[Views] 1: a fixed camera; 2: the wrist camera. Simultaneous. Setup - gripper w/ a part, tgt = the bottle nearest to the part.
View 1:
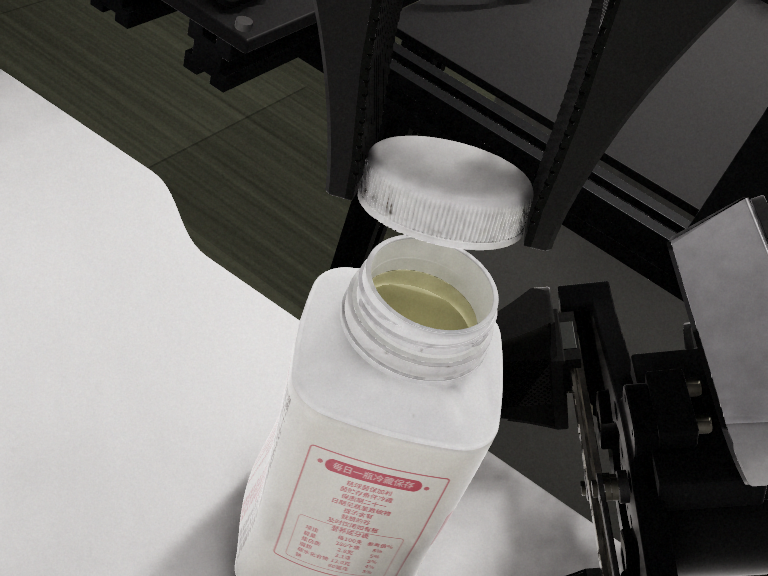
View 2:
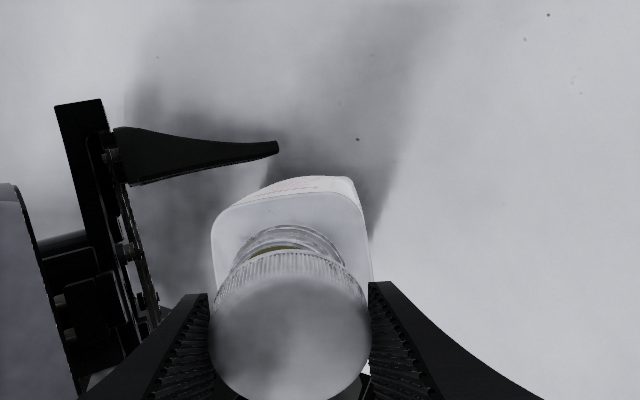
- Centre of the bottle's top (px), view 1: (433, 281)
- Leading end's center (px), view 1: (440, 211)
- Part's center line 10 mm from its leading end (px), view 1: (450, 171)
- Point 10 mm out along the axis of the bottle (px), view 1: (445, 253)
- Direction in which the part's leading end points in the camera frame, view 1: [-0.20, 0.87, 0.46]
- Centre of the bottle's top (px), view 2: (283, 297)
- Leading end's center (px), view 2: (290, 317)
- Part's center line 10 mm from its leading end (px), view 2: (291, 343)
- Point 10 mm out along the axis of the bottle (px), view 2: (278, 308)
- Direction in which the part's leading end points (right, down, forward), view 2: [-0.07, -0.36, 0.93]
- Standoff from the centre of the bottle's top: 23.2 mm
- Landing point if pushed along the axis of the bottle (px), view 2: (299, 290)
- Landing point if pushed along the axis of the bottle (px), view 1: (412, 280)
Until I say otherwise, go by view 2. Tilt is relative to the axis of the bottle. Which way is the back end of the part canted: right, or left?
It's canted right.
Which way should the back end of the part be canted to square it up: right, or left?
It should be canted left.
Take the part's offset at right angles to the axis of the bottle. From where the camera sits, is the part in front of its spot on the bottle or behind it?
in front
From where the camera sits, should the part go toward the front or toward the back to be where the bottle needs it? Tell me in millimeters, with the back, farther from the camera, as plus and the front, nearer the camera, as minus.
+3.9 mm
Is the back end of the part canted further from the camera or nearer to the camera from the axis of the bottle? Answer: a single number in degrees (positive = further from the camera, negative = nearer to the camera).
12
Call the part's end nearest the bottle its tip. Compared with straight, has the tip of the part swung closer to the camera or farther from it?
closer
